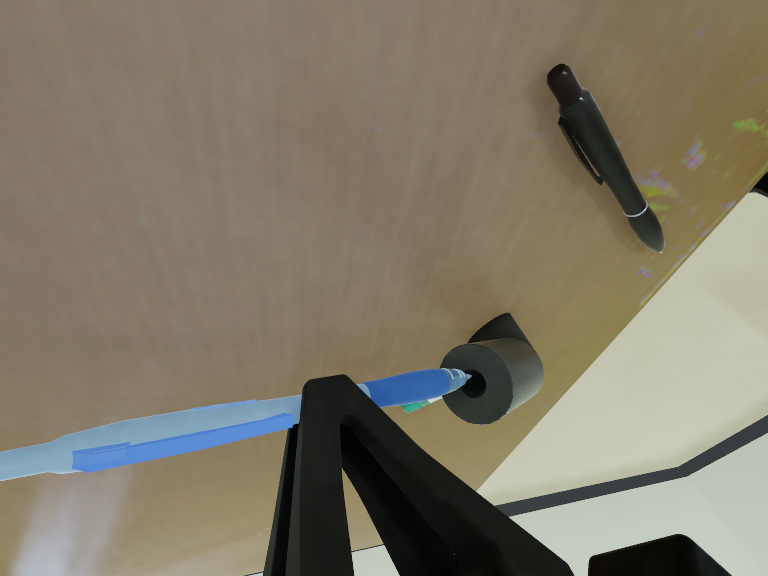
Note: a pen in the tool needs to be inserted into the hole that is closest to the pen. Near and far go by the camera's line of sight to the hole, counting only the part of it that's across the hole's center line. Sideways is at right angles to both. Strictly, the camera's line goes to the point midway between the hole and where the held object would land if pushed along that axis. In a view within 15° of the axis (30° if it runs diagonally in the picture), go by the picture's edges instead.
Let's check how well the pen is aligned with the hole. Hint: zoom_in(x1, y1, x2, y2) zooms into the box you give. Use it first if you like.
zoom_in(400, 300, 540, 440)
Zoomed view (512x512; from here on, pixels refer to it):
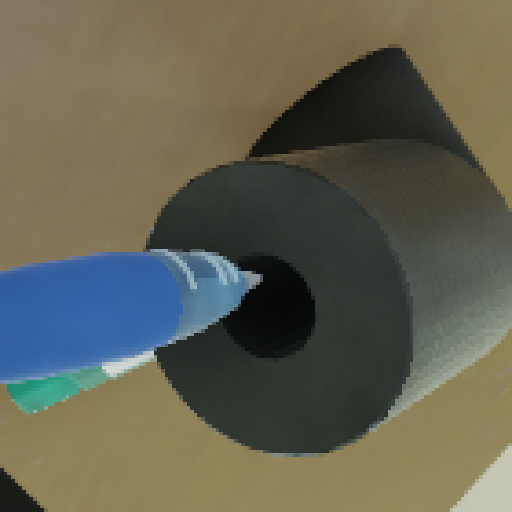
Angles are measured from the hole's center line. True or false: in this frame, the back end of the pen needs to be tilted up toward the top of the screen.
False
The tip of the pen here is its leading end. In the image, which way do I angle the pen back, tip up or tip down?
Tip up
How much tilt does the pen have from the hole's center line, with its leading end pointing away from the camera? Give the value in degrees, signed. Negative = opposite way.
-15
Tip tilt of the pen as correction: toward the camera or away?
As correction, the tip should be tilted 15° away from the camera.
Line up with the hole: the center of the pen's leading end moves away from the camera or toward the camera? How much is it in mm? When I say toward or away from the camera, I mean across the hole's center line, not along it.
5.3 mm away
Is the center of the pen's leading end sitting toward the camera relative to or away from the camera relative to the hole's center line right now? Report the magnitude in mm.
5.3 mm toward
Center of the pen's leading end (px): (259, 277)
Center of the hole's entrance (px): (265, 306)
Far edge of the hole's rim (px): (221, 321)
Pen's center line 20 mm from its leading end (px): (140, 300)
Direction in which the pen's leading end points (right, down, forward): [0.81, 0.03, 0.59]
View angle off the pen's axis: 41°
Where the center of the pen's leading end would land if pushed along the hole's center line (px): (290, 267)
